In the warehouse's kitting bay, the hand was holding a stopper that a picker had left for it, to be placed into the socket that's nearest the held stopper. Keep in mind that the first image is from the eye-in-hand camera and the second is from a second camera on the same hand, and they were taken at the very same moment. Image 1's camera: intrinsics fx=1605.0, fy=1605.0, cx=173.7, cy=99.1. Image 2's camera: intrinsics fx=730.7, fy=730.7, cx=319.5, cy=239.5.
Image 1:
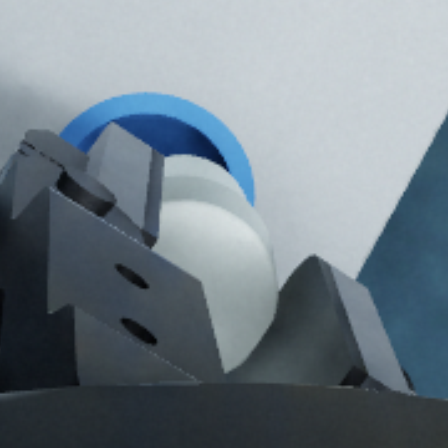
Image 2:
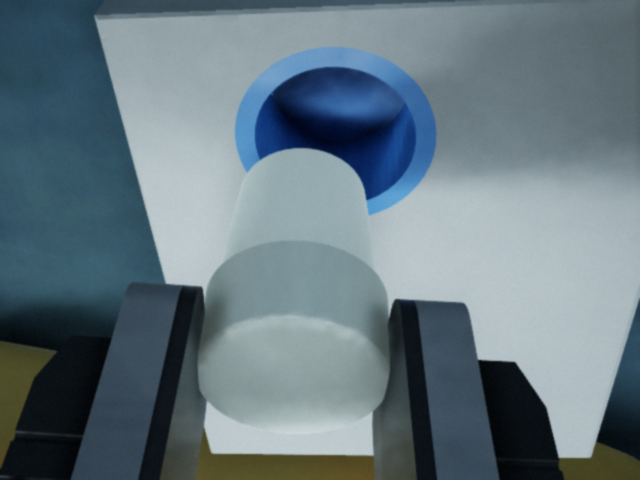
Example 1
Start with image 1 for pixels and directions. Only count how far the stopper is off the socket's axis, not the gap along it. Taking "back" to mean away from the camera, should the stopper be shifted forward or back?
back
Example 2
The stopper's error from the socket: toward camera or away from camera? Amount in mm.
Toward camera, 1 mm.
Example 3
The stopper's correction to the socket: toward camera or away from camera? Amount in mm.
Away from camera, 1 mm.
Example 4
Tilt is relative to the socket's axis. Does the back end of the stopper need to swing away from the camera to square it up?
Yes
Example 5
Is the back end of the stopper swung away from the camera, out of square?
No
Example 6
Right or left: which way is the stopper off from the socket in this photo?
It's off to the right.
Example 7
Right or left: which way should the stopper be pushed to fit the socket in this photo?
It should be pushed to the left.
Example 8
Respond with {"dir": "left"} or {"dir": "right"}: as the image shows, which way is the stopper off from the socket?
{"dir": "right"}
